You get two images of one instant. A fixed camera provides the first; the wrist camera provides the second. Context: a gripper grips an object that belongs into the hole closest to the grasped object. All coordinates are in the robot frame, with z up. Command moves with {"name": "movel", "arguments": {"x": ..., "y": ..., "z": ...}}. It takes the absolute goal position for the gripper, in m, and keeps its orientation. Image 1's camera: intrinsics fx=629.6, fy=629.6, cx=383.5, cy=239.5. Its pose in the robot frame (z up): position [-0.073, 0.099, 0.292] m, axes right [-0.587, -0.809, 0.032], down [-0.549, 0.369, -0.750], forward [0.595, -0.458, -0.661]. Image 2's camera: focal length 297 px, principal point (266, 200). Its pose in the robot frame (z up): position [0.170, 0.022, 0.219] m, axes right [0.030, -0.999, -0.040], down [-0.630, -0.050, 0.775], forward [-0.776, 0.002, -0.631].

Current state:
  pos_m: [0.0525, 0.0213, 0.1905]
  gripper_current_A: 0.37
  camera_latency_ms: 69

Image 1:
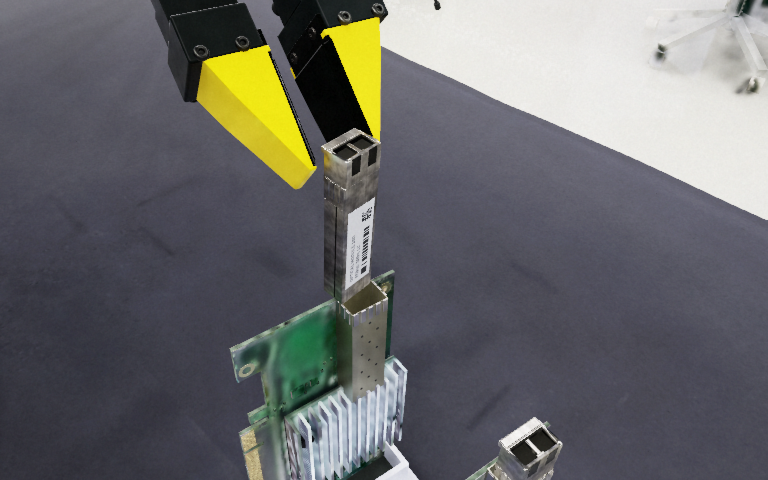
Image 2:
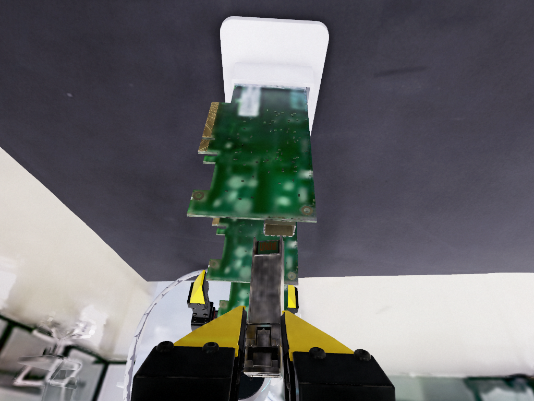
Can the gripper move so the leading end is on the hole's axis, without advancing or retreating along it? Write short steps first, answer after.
Now at [0.0525, 0.0213, 0.1905]
Move by [-0.0015, -0.0049, 0.0000]
x: 0.0525 - 0.0015 = 0.0510
y: 0.0213 - 0.0049 = 0.0164
z: 0.1905 + 0.0000 = 0.1905
Answer: {"name": "movel", "arguments": {"x": 0.0510, "y": 0.0164, "z": 0.1905}}
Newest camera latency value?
69 ms
